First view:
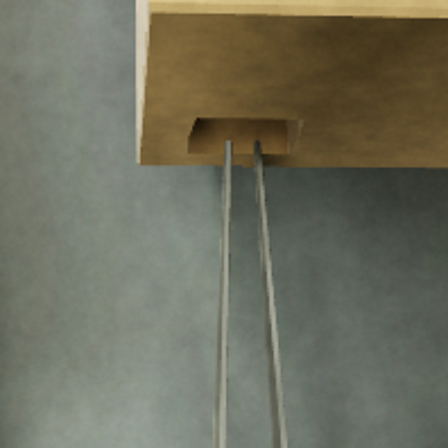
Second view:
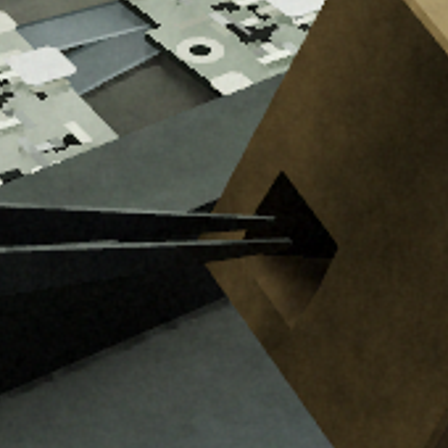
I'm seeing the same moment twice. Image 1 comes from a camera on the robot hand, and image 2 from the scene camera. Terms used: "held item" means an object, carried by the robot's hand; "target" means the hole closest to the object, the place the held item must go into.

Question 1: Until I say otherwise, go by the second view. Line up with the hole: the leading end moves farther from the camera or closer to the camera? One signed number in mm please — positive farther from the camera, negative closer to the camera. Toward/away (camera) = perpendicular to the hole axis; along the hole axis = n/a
+0.6

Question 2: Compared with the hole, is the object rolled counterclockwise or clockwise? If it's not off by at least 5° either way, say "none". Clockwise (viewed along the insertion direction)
none

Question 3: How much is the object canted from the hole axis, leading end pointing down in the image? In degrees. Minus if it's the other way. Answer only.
-5

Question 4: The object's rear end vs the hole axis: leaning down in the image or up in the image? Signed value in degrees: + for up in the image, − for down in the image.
-5

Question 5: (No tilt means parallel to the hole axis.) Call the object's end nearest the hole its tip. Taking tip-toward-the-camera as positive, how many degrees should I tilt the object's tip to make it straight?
-4 degrees
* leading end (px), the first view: x=242, y=141
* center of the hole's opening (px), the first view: x=244, y=136
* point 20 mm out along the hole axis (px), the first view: x=250, y=322
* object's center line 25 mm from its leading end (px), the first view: x=247, y=383
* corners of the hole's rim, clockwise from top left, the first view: x=192, y=117, x=307, y=119, x=291, y=154, x=185, y=153
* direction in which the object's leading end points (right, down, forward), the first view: [-0.01, -0.99, 0.15]
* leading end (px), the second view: x=281, y=233
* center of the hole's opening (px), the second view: x=286, y=249
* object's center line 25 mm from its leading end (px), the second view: x=40, y=245
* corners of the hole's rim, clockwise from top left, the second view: x=279, y=166, x=340, y=249, x=293, y=333, x=234, y=249
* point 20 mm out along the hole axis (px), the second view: x=105, y=238
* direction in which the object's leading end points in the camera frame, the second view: [0.86, -0.05, 0.51]
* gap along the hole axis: 1.1 mm
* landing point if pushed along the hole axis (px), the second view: x=291, y=233
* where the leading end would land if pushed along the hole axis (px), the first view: x=242, y=131
